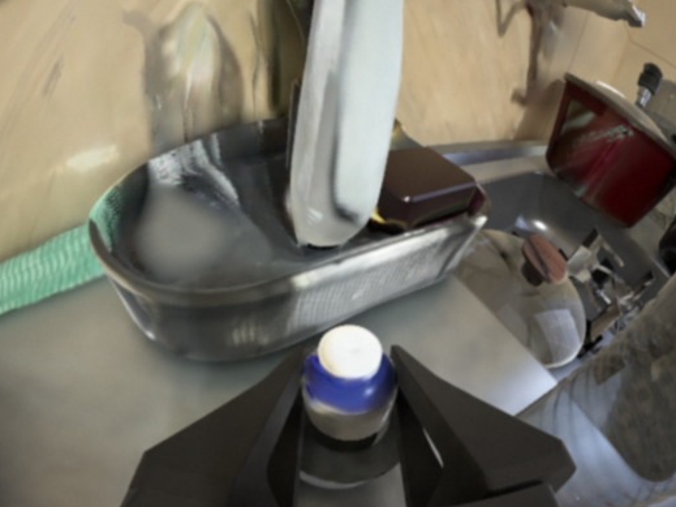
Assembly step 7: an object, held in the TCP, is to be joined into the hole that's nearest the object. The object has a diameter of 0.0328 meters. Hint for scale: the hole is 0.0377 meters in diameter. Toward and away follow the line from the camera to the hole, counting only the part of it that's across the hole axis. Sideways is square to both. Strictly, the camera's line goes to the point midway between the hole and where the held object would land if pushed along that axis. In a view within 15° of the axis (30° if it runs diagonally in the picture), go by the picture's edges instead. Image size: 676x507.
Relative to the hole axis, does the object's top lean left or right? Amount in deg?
Left, 9 degrees
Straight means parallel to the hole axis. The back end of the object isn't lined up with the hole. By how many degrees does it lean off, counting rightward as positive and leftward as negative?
-9°
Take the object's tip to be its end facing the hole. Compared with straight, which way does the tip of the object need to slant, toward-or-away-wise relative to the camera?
Away from the camera
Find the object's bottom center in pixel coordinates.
(348, 399)
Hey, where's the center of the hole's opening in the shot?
(345, 407)
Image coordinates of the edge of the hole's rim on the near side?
(324, 448)
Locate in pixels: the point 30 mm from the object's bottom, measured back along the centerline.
(351, 355)
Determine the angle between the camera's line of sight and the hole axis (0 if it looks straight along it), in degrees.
20 degrees
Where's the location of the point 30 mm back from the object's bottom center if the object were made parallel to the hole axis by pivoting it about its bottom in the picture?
(364, 365)
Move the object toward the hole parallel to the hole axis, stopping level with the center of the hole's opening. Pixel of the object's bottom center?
(345, 407)
